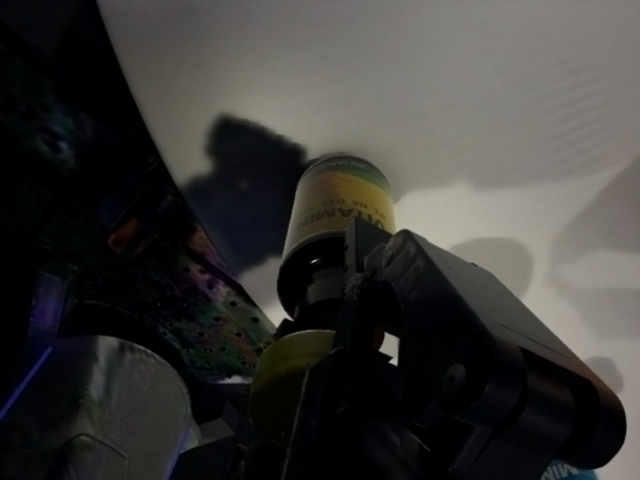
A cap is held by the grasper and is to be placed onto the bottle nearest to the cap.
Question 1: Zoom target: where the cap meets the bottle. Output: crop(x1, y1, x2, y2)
crop(220, 230, 440, 450)
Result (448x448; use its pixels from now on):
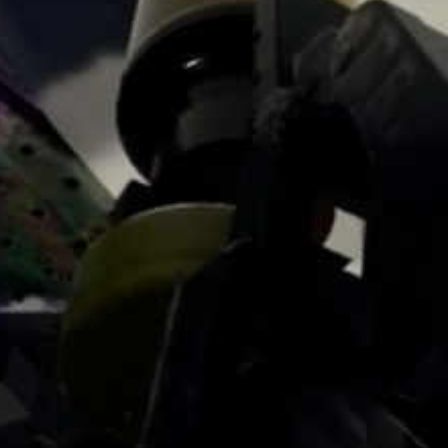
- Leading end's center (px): x=205, y=301
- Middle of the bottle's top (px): x=240, y=211
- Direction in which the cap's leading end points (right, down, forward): [0.04, -0.54, 0.84]
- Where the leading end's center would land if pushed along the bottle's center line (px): x=213, y=188
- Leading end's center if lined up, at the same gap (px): x=236, y=326
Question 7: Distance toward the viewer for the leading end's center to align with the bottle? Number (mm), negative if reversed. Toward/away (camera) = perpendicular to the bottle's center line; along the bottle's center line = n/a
-4.9
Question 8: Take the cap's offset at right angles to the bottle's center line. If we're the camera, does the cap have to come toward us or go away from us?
away from us
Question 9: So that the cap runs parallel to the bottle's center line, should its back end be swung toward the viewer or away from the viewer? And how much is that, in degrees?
Toward, 0.4°
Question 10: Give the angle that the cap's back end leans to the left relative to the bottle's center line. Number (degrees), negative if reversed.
-1.3
